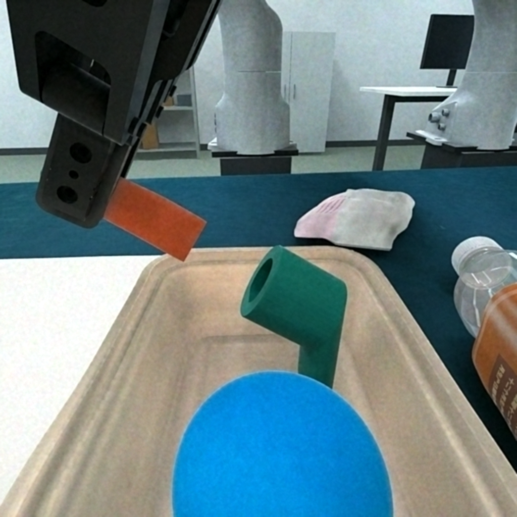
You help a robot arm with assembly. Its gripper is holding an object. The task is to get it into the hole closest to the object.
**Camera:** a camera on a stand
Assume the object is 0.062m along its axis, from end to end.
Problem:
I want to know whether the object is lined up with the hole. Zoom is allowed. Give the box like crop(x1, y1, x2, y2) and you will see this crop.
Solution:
crop(60, 150, 320, 410)
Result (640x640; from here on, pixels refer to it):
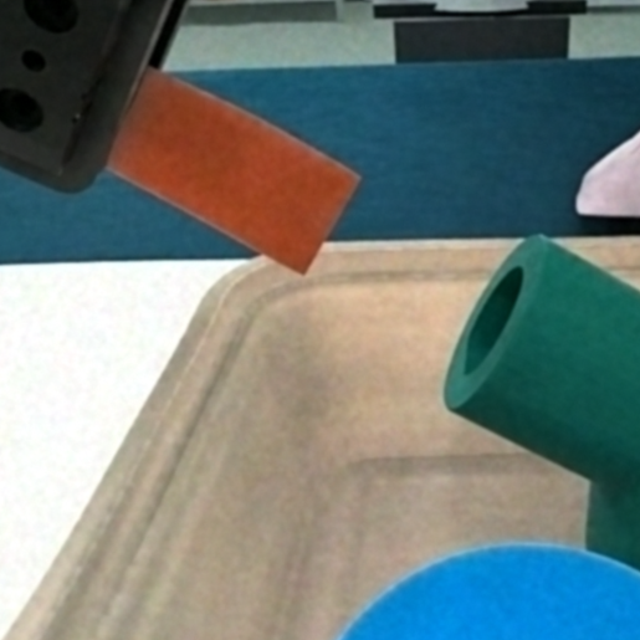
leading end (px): (334, 227)
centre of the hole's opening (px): (491, 319)
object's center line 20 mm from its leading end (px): (224, 169)
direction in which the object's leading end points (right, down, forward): [0.87, 0.47, 0.16]
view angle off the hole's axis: 76.0°
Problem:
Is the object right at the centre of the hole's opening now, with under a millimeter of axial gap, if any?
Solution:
no
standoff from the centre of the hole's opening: 31.0 mm
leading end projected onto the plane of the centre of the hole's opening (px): (493, 312)
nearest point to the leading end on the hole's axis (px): (330, 235)
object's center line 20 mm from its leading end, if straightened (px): (223, 168)
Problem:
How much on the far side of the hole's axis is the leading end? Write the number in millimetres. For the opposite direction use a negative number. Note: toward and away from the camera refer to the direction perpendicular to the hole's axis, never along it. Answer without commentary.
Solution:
1.0
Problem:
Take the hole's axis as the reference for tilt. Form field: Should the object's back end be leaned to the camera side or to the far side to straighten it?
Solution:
The back end should be leaned 2.9° to the camera side.
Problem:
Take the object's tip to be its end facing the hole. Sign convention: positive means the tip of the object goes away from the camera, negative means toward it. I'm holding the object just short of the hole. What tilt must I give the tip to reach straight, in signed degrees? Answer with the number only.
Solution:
2.9
